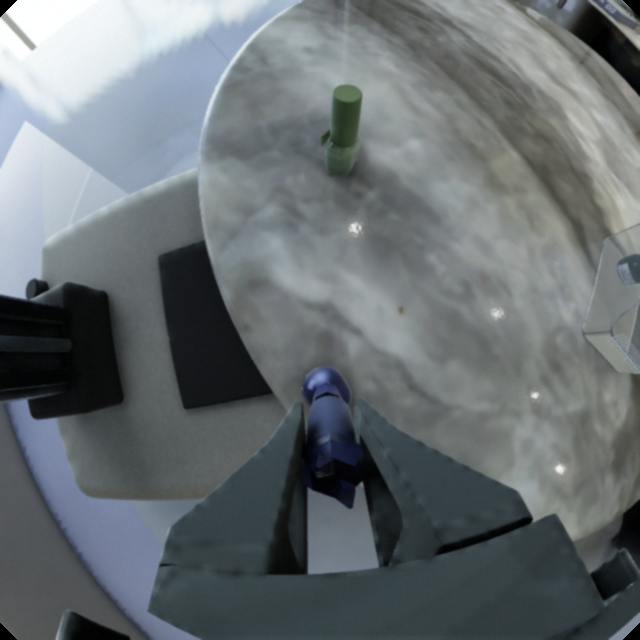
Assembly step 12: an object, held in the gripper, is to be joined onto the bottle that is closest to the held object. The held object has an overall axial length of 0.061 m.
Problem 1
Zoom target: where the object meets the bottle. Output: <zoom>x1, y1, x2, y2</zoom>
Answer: <zoom>260, 370, 360, 470</zoom>
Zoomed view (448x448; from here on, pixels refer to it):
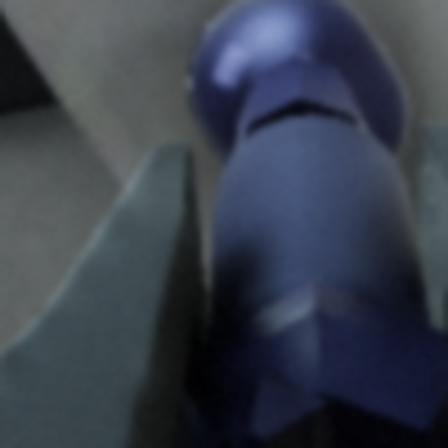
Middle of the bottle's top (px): (305, 170)
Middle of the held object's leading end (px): (311, 204)
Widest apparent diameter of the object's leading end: 192 px
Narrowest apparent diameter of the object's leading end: 174 px
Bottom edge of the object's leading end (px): (310, 290)
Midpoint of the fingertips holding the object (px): (307, 187)
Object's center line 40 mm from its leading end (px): (323, 385)
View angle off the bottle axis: 11.9°
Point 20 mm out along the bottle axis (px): (307, 213)
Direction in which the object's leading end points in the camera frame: [0.01, -0.06, 1.00]
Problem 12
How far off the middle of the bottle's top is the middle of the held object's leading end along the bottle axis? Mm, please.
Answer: Can't tell exactly when looking along the axis: about 0 to 16 mm. A look from the side would settle it.
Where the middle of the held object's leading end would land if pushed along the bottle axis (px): (311, 199)
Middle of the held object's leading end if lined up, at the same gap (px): (305, 174)
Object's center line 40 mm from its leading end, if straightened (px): (317, 319)
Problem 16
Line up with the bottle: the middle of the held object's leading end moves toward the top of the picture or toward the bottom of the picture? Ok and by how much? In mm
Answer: Up, 3 mm
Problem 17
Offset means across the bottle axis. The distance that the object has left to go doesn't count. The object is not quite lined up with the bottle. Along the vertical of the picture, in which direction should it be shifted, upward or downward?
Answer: Upward
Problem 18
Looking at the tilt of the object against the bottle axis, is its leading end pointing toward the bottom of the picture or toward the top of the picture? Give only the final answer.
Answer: Up
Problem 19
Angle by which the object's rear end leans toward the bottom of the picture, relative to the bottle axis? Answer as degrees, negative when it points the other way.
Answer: 8.4
